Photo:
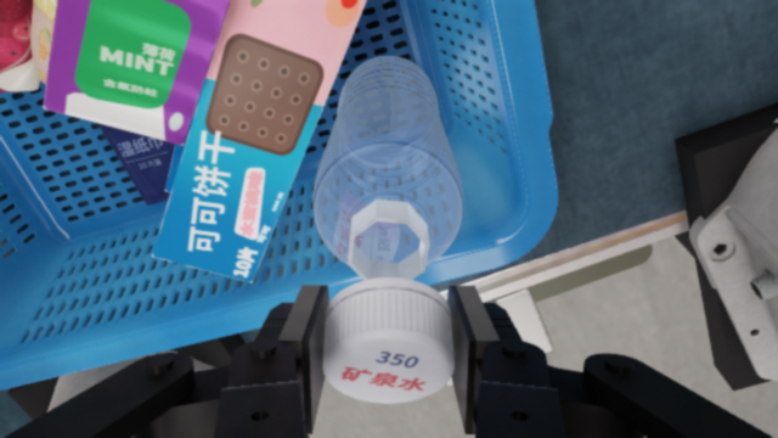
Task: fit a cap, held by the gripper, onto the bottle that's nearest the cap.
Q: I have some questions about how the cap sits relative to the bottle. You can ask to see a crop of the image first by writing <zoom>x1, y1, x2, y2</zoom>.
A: <zoom>220, 120, 490, 390</zoom>
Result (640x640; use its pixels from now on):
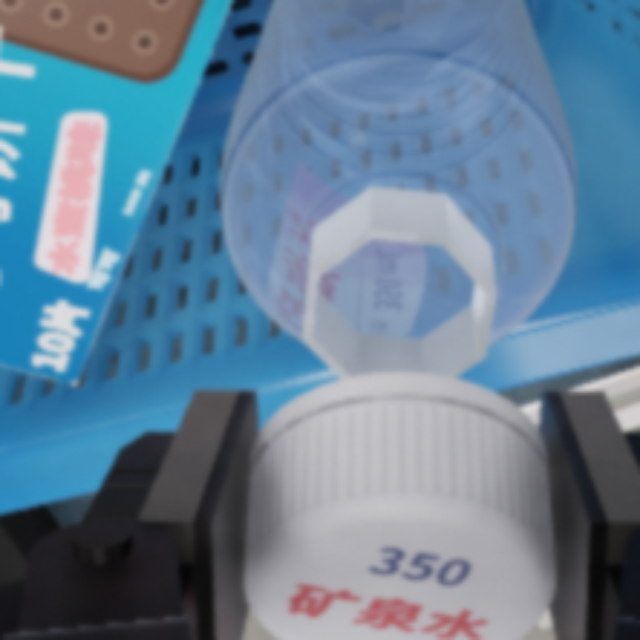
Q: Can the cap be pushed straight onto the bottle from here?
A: No. Swing the cap's tail end 16.8° toward the viewer, pivoting on its leading end. Shift the cap 2.3 mm away from the viewer. Then slide it straight on.
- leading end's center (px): (398, 464)
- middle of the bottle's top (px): (399, 316)
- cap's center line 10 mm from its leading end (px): (399, 541)
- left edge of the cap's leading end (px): (251, 465)
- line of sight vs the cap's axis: 54.0°
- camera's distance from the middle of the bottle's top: 18.4 cm
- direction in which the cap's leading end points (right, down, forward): [-0.01, -0.70, 0.72]
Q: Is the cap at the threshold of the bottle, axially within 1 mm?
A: no
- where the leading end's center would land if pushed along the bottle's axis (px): (398, 301)
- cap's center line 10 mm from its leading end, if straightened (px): (399, 522)
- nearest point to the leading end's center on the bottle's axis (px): (399, 480)
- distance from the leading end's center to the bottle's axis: 2.3 mm
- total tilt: 16.8°
